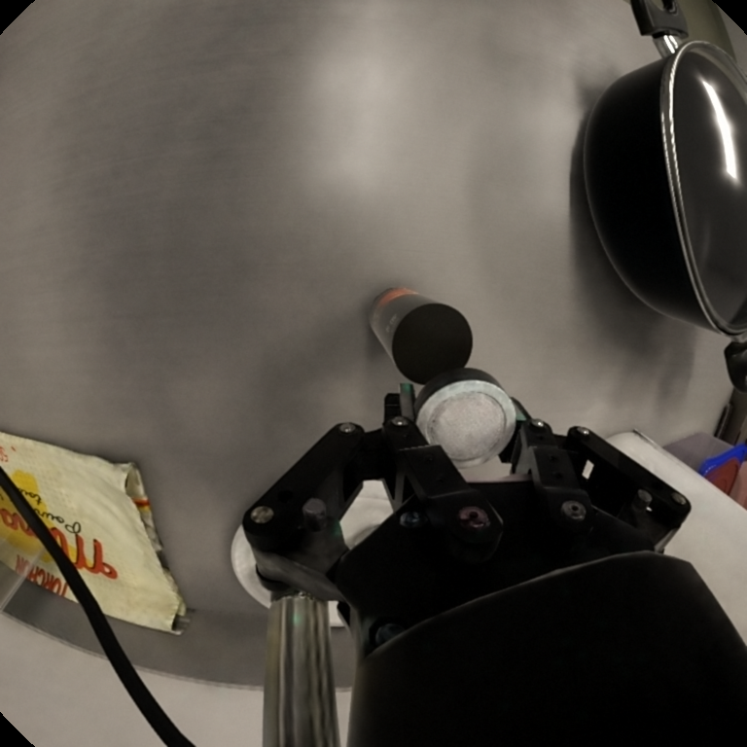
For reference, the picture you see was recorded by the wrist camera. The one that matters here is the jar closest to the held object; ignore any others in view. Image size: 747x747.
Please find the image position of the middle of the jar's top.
(433, 345)

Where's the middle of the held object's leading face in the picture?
(460, 412)

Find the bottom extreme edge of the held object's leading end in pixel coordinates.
(455, 451)

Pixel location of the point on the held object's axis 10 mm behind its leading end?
(465, 425)

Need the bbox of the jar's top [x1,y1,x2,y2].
[391, 303, 472, 386]

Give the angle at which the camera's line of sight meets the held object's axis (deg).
32

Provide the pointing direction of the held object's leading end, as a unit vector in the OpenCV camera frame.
[0.03, -0.40, 0.92]

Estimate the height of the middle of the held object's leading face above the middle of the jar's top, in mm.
29.4

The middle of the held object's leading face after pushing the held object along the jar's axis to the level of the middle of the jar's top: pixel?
(439, 387)

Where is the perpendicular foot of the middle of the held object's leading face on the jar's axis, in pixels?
(455, 364)

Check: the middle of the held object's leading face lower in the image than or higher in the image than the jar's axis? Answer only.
Lower

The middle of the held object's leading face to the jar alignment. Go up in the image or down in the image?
Up

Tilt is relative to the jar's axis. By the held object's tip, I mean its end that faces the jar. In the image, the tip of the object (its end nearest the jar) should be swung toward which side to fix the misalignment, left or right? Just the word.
left

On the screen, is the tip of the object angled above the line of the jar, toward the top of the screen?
Yes

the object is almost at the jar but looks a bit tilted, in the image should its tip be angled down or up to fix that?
its tip should be angled down.
